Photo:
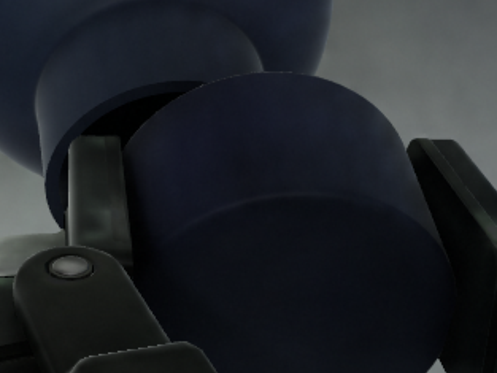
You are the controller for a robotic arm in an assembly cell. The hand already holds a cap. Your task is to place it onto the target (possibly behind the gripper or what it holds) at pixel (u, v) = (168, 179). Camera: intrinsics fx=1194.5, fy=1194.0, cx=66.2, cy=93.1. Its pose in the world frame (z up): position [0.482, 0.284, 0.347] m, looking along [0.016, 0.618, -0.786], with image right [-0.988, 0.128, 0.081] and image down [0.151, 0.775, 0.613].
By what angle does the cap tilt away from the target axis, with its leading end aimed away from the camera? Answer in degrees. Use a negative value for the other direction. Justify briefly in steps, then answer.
Leading end at (257, 193)
20 mm back along its center line: (278, 291)
If it were straight, that would be at (289, 298)
The difference has a component of 9.1 px closer to the camera
At about 5.13 px/mm, that's 9.1 / 5.13 = 1.8 mm
Its back end leans asin(1.8 / 20) = 5° that way, so its leading end points farther from the camera
Answer: 5
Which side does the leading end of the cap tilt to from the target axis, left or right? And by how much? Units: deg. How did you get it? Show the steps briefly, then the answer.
Leading end at (257, 193)
20 mm back along its center line: (278, 291)
If it were straight, that would be at (289, 298)
The difference has a component of 9.3 px left
At about 7.82 px/mm, that's 9.3 / 7.82 = 1.2 mm
Its back end leans asin(1.2 / 20) = 3° that way, so its leading end points right
Answer: Right, 3°
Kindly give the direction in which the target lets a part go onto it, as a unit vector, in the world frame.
[0.00, 0.00, -1.00]
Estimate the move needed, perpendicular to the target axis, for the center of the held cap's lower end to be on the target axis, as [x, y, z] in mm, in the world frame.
[11.9, 1.3, 0.0]
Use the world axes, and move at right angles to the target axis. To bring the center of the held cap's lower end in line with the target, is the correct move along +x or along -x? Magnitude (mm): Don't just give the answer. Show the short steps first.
Move right ≈ -12.0 mm, along [-0.99, -0.13, 0.00]
Move farther from the camera ≈ -0.3 mm, along [-0.13, 0.99, 0.00]
x: -12.0 × -0.99 + -0.3 × -0.13 = 11.9 mm
Answer: +x, 11.9 mm
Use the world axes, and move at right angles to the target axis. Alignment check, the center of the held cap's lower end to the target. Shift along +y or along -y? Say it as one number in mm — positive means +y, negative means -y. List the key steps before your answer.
Move right ≈ -12.0 mm, along [-0.99, -0.13, 0.00]
Move farther from the camera ≈ -0.3 mm, along [-0.13, 0.99, 0.00]
y: -12.0 × -0.13 + -0.3 × 0.99 = 1.3 mm
Answer: 1.3
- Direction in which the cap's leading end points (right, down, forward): [0.00, -0.56, 0.83]
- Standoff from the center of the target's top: 7.0 mm
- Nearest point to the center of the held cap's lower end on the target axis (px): (175, 212)
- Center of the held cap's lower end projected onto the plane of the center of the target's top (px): (247, 161)
